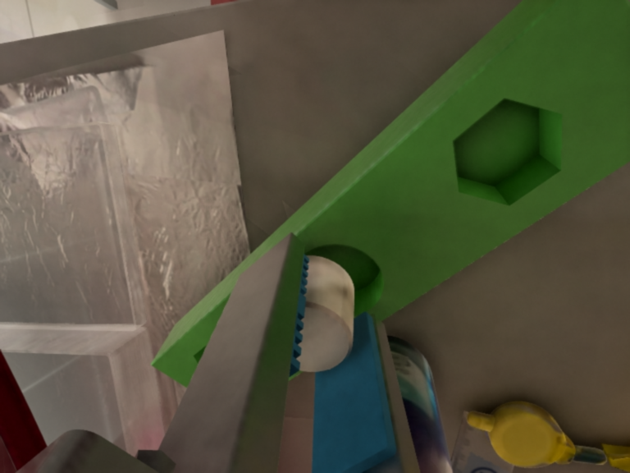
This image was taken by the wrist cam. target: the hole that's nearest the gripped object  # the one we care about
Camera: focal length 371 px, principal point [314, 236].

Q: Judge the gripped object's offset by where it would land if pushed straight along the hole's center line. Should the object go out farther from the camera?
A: No
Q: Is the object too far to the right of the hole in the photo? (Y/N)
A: N
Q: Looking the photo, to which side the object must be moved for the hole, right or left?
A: Right
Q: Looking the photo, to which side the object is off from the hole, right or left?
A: Left
